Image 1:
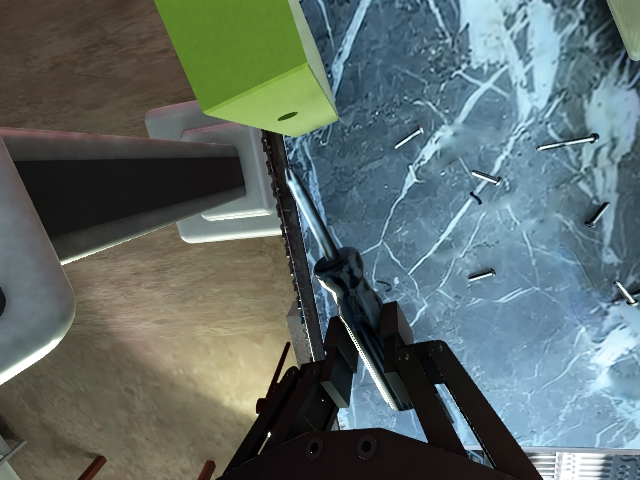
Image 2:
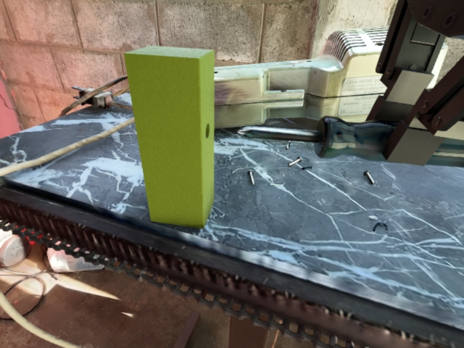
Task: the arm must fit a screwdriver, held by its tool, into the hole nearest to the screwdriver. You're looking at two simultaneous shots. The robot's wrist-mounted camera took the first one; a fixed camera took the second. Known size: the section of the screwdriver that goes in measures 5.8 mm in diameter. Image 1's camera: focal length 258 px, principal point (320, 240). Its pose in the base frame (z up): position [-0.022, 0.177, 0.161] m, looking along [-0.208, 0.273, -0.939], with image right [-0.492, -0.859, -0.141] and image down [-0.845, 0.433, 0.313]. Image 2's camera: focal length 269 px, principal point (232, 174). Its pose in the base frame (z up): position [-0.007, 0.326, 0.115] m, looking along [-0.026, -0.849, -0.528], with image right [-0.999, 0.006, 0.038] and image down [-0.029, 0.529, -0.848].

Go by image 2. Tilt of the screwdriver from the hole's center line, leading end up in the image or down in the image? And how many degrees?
Down, 2°
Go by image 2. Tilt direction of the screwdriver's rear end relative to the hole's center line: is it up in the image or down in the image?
Up
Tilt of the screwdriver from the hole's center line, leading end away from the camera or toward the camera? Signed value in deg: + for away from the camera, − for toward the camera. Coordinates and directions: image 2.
-7
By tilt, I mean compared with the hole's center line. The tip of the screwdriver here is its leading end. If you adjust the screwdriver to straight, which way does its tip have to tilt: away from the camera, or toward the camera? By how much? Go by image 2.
Away from the camera, 7 degrees
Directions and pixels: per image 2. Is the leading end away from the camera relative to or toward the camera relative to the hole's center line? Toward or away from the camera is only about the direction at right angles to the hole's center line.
Toward
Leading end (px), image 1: (286, 166)
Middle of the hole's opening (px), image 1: (287, 116)
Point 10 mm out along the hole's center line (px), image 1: (297, 143)
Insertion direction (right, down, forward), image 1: [-0.33, -0.91, -0.25]
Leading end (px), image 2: (237, 131)
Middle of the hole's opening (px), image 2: (207, 130)
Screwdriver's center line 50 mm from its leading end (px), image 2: (338, 138)
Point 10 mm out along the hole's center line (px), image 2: (226, 132)
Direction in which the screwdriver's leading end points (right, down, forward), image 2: [-1.00, -0.07, 0.00]
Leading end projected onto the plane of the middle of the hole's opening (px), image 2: (204, 127)
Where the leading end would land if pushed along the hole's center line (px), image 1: (269, 121)
